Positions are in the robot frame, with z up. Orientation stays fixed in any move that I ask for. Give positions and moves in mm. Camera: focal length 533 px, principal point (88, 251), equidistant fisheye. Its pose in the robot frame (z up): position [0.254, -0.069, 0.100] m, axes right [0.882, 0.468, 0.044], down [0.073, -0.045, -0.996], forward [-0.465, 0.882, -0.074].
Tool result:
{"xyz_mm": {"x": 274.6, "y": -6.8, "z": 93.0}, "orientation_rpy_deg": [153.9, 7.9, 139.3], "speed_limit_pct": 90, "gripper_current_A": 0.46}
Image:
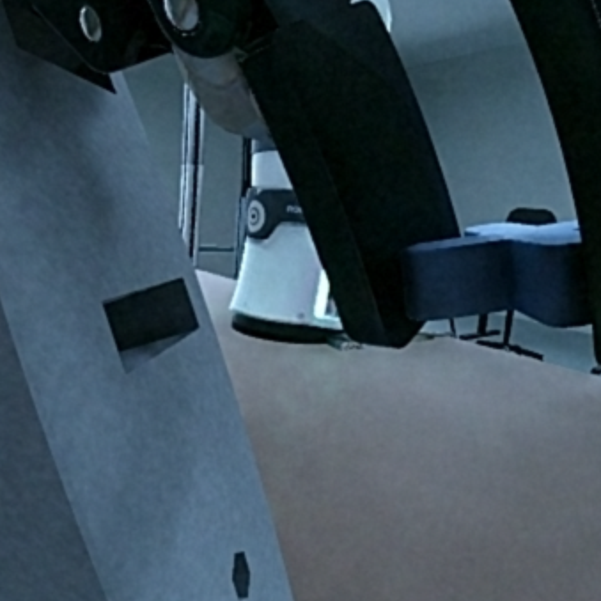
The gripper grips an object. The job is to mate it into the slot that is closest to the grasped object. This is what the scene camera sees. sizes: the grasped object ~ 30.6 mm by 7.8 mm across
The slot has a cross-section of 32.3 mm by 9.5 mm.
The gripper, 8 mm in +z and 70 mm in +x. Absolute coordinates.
{"x": 344.6, "y": -6.8, "z": 101.0}
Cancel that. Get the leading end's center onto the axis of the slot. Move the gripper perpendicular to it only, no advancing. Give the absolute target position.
{"x": 272.6, "y": 3.1, "z": 97.7}
